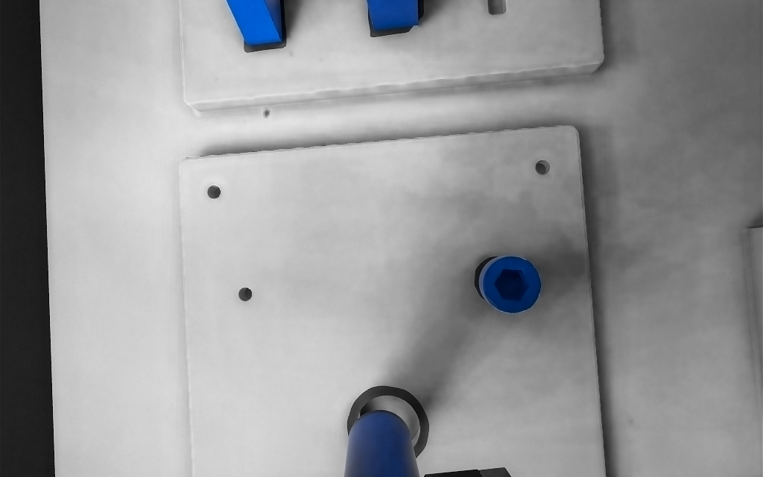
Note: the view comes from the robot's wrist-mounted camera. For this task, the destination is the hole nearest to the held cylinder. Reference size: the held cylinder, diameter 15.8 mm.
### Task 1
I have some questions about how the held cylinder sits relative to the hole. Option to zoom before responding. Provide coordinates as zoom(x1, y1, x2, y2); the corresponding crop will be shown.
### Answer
zoom(300, 327, 450, 477)
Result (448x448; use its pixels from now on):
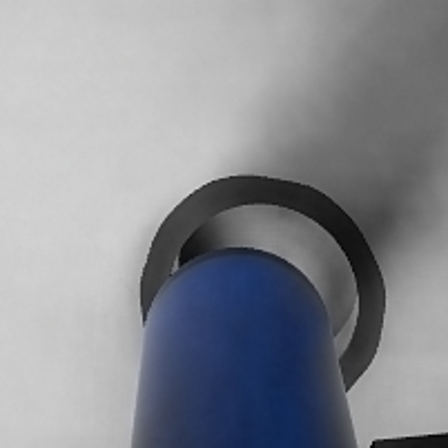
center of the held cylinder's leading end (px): x=237, y=340
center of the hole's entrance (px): x=262, y=300
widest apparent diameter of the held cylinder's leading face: 191 px
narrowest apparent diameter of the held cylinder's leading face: 186 px
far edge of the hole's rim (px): x=240, y=395
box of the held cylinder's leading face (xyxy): [143, 245, 331, 435]
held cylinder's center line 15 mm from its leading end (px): x=241, y=425
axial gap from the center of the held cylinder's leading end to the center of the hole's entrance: 7.4 mm
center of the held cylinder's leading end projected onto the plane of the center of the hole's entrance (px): x=245, y=305
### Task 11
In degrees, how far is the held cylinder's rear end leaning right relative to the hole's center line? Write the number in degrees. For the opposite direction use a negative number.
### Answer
6.8
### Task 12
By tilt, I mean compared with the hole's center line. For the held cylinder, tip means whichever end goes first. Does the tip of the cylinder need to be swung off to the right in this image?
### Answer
Yes.
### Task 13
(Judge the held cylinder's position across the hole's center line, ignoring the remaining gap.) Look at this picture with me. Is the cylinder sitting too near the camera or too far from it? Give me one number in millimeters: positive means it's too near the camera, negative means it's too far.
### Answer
-0.8 mm
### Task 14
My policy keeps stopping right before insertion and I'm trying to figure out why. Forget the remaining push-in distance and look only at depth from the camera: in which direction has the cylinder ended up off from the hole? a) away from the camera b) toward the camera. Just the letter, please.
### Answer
a
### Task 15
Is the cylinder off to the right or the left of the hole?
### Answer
It's off to the left.
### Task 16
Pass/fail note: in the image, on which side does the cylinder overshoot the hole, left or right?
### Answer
Left
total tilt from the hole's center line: 7.0°
